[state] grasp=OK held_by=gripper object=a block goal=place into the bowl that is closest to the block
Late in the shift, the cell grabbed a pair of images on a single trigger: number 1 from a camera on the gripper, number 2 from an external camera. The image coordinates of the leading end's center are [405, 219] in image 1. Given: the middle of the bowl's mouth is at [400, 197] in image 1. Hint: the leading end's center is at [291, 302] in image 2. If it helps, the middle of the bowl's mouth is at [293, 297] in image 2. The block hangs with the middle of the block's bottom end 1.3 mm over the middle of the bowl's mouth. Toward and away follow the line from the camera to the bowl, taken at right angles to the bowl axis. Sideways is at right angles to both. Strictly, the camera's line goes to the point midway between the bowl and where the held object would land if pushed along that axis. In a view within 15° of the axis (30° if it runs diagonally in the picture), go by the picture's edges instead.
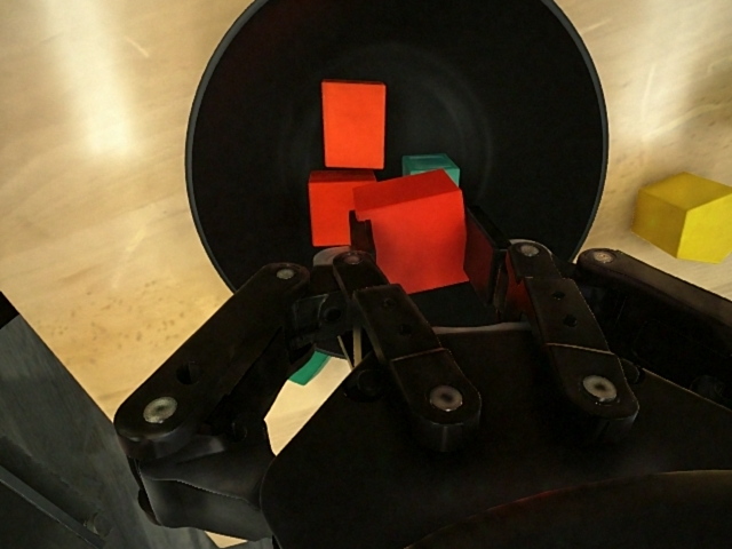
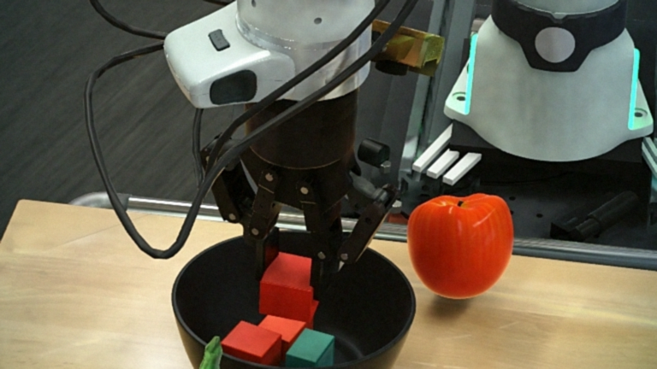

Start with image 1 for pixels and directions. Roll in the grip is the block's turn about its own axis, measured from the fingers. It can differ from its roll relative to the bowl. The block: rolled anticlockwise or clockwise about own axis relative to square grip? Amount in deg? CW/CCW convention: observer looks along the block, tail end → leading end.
12° anticlockwise
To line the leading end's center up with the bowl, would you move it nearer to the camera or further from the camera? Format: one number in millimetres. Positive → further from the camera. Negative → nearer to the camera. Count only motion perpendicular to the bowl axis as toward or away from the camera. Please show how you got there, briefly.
Image 1: leading end at [405, 219], bowl at [400, 197]
Image 2: leading end at [291, 302], bowl at [293, 297]
Let g be the gap along the axis, d the offset away from image 1's camera, and s the offset to the right in image 1
s ≈ -1.3 mm
In image 1 it looks 8.8 mm out along the axis: 0.31 g + 0.95 d + 0.01 s = 8.8
In image 2 it looks -3.9 mm out along the axis: 0.82 g - 0.57 d - 0.03 s = -3.9
Solving: g = 1.3 mm, d = 8.8 mm
Answer: -8.8
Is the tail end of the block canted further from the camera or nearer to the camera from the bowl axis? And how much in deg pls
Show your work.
If it were straight, the block would be seen about 21° from end-on
It's seen about 24° from end-on
Its tail end leans 24 - 21 = 3° further from the camera, so its leading end points nearer to the camera
Answer: 3° further
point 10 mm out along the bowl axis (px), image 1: [403, 205]
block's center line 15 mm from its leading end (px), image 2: [292, 285]
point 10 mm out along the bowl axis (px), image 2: [294, 285]
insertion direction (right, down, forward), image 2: [-0.05, 0.84, 0.54]
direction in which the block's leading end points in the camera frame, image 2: [-0.05, 0.81, 0.58]
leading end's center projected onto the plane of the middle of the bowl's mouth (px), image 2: [291, 304]
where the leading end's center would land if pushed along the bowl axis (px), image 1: [404, 218]
